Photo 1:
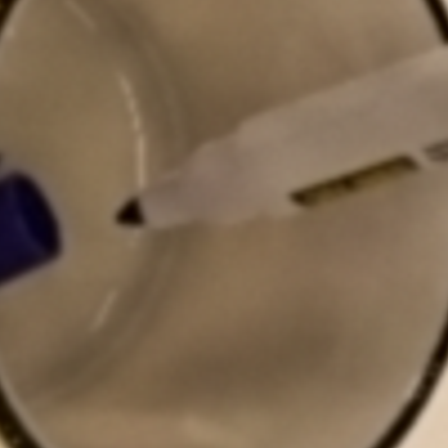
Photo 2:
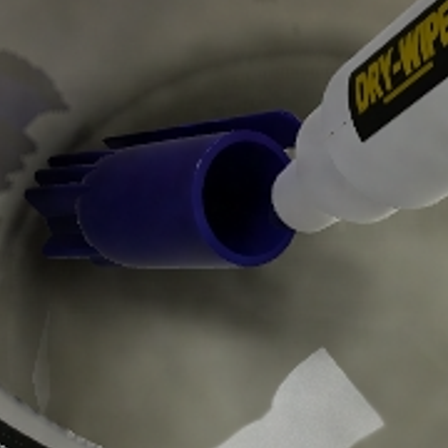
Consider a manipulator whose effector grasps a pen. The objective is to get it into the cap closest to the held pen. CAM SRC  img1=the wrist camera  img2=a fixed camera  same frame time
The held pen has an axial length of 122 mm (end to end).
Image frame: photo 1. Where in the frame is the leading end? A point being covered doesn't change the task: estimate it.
(117, 219)
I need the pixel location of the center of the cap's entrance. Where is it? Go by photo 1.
(36, 214)
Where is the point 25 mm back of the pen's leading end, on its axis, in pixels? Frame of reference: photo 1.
(245, 174)
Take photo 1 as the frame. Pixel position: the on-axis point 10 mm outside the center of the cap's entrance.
(92, 188)
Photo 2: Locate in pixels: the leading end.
(276, 220)
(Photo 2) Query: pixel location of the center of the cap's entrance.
(249, 198)
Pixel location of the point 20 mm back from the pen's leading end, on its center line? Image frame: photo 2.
(356, 159)
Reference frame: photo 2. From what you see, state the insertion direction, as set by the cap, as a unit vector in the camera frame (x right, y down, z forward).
[-0.70, -0.01, 0.72]
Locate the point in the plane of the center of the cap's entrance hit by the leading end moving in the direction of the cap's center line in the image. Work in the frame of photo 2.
(212, 224)
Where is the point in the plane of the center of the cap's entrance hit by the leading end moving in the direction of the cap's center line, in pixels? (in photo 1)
(53, 249)
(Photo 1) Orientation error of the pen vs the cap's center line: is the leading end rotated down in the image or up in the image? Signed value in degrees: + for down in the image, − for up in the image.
-5
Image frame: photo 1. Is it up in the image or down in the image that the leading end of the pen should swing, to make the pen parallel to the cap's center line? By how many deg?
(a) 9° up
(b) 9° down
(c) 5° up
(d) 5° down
d
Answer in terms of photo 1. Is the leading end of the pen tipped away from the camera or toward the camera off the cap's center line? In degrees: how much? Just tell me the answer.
20° away
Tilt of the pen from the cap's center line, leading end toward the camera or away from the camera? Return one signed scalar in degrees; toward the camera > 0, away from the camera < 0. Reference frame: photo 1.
-20
